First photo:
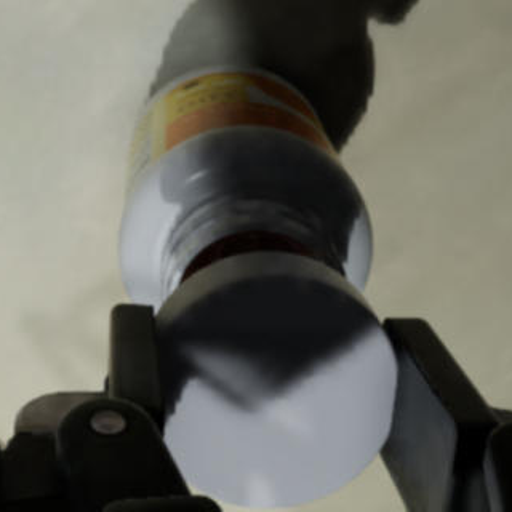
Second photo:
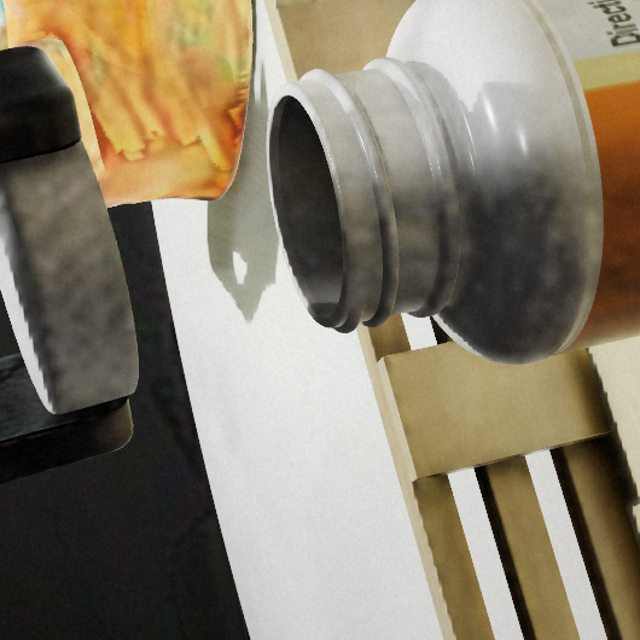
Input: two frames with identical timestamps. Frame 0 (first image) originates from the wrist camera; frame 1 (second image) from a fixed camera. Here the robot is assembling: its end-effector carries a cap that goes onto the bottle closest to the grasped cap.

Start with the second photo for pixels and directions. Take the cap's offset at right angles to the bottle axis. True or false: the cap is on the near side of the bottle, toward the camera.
True
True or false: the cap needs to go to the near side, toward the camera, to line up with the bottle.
False
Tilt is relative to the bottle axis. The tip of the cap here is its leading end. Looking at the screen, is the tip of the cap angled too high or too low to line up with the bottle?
Too high
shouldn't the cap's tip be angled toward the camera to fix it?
yes
